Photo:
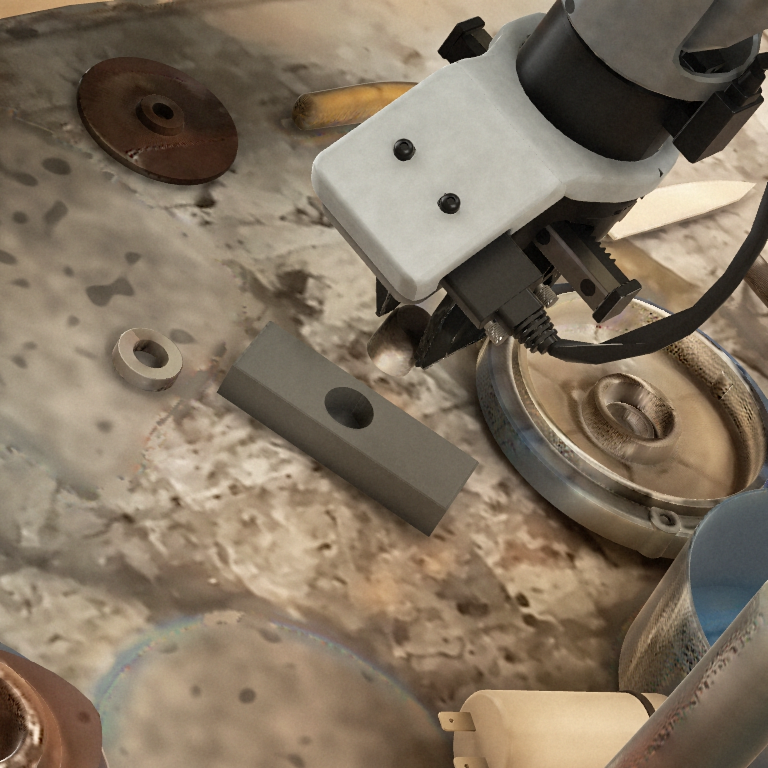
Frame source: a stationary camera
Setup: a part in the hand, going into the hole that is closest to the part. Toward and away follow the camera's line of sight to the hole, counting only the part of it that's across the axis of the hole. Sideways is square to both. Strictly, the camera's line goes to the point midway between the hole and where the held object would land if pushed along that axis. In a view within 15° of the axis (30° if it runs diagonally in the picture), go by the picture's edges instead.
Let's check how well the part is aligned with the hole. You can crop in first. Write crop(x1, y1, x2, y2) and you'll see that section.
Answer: crop(220, 310, 480, 570)
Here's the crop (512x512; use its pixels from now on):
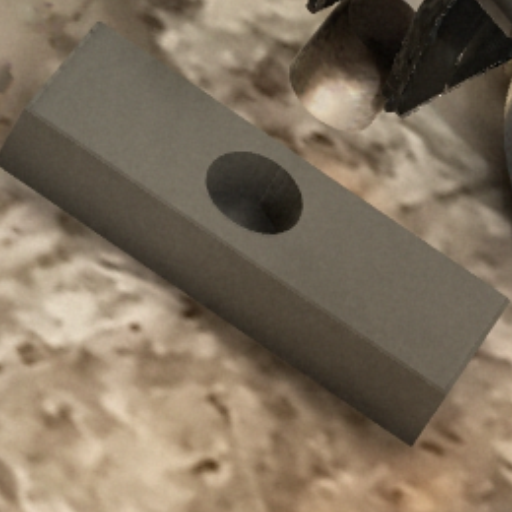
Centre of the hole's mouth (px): [255, 192]
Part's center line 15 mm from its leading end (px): [382, 31]
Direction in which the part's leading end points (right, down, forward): [-0.50, 0.60, 0.62]
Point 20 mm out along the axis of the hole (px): [304, 112]
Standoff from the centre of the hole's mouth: 35 mm
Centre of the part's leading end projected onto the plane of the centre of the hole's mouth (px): [246, 230]

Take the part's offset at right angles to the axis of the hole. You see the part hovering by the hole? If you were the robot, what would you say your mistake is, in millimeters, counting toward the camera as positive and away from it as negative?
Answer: +9 mm

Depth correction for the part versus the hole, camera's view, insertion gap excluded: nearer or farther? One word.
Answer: farther

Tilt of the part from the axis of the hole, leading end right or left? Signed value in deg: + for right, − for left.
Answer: -6

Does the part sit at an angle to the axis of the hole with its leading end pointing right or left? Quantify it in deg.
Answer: Left, 6°
